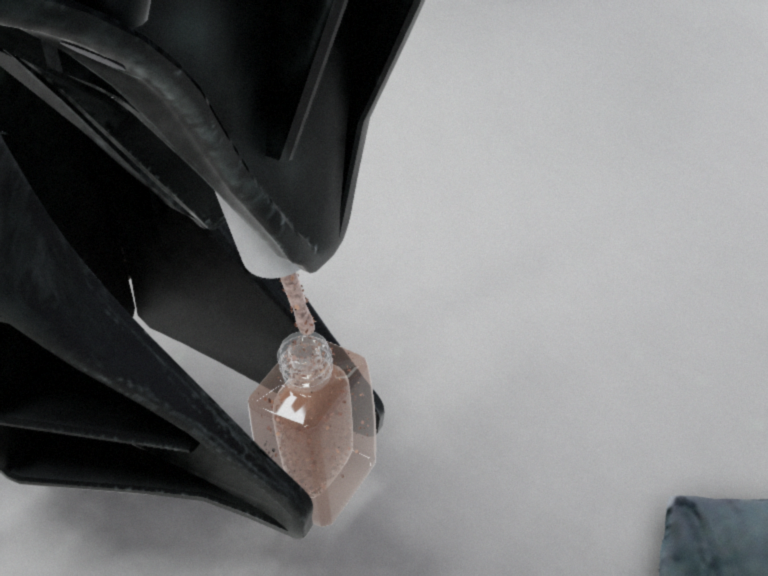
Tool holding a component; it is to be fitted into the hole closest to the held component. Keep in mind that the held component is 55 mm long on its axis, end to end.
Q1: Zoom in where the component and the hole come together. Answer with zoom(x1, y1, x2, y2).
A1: zoom(220, 180, 470, 430)
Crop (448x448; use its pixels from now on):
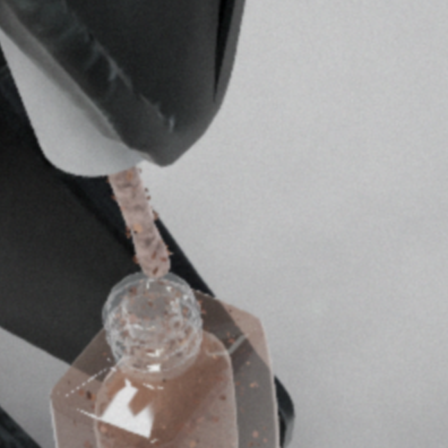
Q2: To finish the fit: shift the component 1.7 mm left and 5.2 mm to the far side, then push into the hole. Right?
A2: Not yet. Swing the component's top 8° right and 3° to the far side, pivoting on its lower end. Then make that move, and push it straight in.
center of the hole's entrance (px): [149, 299]
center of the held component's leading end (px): [160, 268]
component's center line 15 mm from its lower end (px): [130, 184]
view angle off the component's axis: 41°
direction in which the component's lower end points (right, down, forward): [0.17, 0.65, 0.74]
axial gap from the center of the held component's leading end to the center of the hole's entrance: 10.7 mm
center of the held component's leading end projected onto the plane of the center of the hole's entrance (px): [168, 329]
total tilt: 8°
